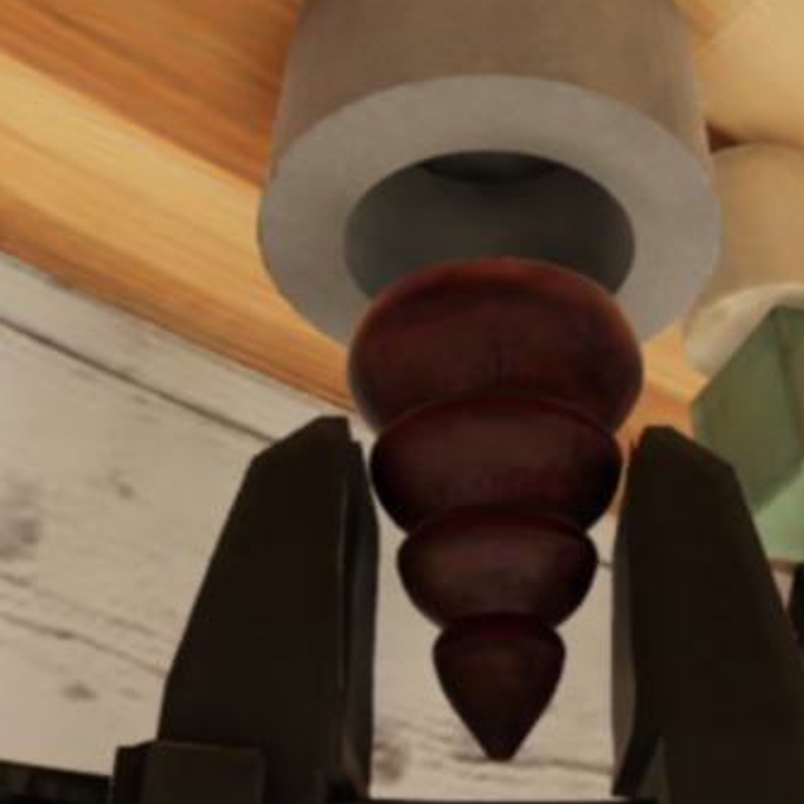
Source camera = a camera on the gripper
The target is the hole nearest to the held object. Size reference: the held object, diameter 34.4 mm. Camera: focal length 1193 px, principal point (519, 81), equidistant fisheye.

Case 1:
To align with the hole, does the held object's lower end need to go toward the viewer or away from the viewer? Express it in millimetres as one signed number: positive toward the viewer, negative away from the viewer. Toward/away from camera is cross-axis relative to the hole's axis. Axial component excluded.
-7.3
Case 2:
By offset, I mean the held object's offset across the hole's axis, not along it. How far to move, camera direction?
7.3 mm away from the camera.
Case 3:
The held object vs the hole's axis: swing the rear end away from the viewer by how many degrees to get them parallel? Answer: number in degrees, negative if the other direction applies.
-4
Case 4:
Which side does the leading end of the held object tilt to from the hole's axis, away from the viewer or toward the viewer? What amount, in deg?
toward, 4°
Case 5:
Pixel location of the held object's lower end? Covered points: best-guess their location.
(493, 323)
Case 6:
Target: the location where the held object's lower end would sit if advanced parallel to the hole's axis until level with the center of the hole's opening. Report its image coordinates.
(494, 217)
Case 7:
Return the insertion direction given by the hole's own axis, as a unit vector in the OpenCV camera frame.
[-0.01, -0.66, 0.75]
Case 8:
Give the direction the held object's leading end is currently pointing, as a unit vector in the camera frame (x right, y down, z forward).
[-0.02, -0.71, 0.70]
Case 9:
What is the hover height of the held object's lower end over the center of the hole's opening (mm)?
16.9 mm
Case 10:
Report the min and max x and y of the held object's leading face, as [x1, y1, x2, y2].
[366, 247, 620, 386]
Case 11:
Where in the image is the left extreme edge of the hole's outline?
(342, 252)
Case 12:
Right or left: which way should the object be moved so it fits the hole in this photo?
left
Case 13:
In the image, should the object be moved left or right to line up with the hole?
Left
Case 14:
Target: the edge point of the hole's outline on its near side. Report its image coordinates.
(489, 150)
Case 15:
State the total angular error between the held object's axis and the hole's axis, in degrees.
4°
